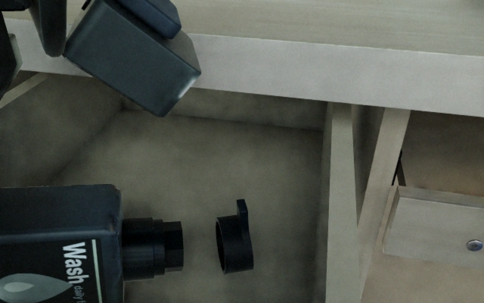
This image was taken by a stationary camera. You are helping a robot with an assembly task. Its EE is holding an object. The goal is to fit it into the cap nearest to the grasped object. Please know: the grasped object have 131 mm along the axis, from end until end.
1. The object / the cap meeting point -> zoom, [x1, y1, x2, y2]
[0, 23, 280, 303]
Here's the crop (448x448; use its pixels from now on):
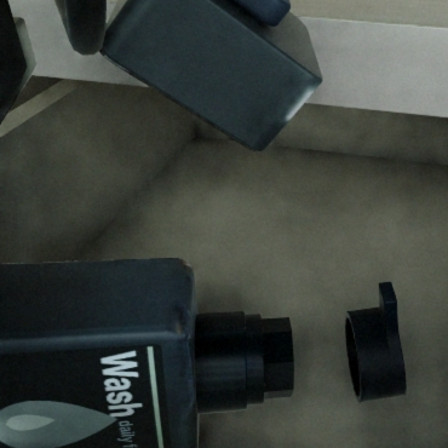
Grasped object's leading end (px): (290, 356)
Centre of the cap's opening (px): (352, 356)
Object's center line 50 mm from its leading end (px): (125, 368)
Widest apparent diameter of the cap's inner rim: 80 px
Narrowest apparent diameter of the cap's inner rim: 9 px
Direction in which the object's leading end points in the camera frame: [0.97, -0.02, 0.23]
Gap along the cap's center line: 20.7 mm
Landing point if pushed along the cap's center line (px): (353, 346)
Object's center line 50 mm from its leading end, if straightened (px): (127, 381)

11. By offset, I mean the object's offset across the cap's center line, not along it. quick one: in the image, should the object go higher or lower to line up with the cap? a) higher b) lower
b

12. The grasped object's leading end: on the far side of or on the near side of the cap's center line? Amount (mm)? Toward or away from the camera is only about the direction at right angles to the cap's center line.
Unclear from this view: probably between 14.0 mm to the near side and 1.0 mm to the far side. A closer look or another angle would help.

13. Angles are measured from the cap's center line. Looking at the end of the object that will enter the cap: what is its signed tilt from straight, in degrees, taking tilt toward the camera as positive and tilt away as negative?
-3°

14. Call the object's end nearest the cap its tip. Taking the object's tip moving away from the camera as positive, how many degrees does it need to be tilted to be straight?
-3°
